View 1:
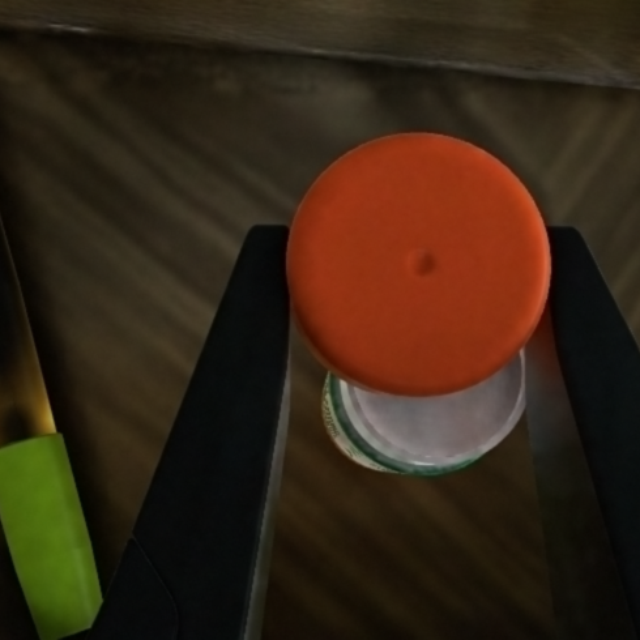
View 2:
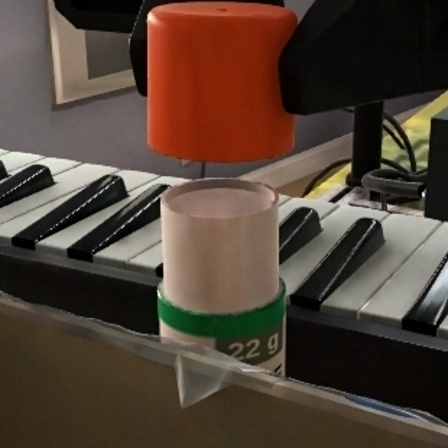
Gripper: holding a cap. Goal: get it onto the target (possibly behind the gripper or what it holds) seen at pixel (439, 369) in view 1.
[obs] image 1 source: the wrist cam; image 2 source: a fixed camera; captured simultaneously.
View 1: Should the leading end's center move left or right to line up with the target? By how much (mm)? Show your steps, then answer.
Leading end at (402, 281), target at (439, 369)
Gap along the axis ≈ 13.7 mm
Pushed straight on, it lands at (393, 296)
Its miss has a component of 45.7 px left
Scale that way ≈ 8.14 px/mm
Offset = 45.7 / 8.14 = 5.6 mm
So: Right, 5.6 mm
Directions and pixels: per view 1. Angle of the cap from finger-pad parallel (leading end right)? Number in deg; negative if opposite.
0
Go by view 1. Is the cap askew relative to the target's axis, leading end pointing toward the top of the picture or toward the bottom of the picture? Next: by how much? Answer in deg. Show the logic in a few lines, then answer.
Leading end at (402, 281)
20 mm back along its center line: (417, 265)
If it were straight, that would be at (417, 252)
The difference has a component of 12.4 px toward the bottom of the picture
At about 10.19 px/mm, that's 12.4 / 10.19 = 1.2 mm
Its rear end leans asin(1.2 / 20) = 3° that way, so its leading end points toward the top of the picture
So: Up, 3°
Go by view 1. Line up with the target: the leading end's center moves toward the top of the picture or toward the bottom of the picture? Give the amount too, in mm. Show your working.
Leading end at (402, 281), target at (439, 369)
Gap along the axis ≈ 13.7 mm
Pushed straight on, it lands at (393, 296)
Its miss has a component of 72.7 px toward the top of the picture
Scale that way ≈ 8.14 px/mm
Offset = 72.7 / 8.14 = 8.9 mm
So: Down, 8.9 mm
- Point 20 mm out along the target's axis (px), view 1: (459, 356)
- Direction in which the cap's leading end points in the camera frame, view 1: [-0.07, 0.09, 0.99]
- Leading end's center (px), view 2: (221, 144)
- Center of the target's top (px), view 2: (219, 196)
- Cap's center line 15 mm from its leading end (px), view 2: (222, 58)
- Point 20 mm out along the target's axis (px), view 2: (217, 94)
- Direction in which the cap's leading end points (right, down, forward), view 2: [-0.02, 0.94, 0.35]
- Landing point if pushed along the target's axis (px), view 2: (222, 216)
